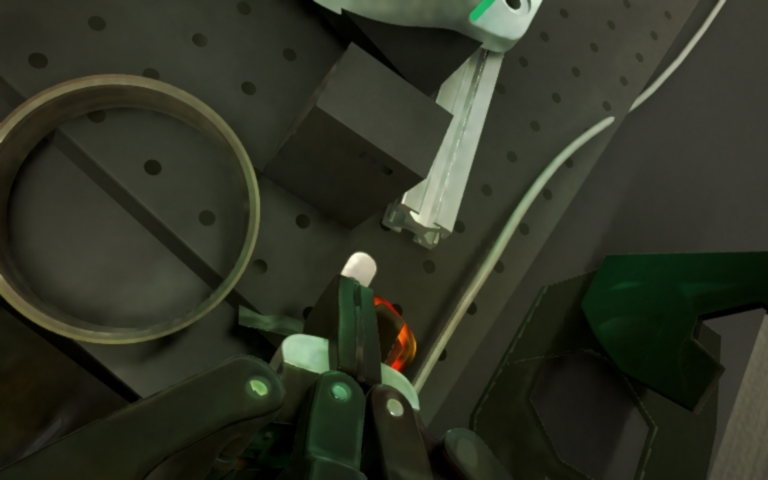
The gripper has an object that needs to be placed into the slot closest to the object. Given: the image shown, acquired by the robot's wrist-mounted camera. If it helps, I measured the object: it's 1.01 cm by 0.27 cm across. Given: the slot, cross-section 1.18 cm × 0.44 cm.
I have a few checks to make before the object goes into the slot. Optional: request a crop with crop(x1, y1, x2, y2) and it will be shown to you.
crop(290, 110, 470, 290)
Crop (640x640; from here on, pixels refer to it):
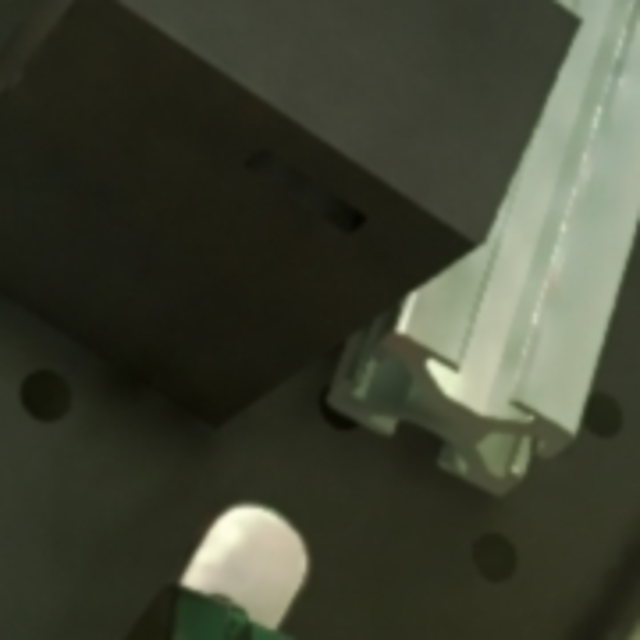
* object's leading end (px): (277, 515)
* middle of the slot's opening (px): (306, 191)
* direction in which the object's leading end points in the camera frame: [0.47, -0.83, 0.30]
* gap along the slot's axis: 30.3 mm
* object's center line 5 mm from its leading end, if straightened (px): (254, 564)
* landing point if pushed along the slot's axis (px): (404, 238)
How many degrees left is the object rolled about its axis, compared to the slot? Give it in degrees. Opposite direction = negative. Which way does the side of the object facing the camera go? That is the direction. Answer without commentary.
5
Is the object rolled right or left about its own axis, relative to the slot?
left
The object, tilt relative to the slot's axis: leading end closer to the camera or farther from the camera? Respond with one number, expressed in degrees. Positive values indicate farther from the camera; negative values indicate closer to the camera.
-9
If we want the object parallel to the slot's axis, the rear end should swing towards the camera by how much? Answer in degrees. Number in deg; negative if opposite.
9
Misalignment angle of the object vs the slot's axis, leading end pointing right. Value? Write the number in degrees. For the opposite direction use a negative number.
5
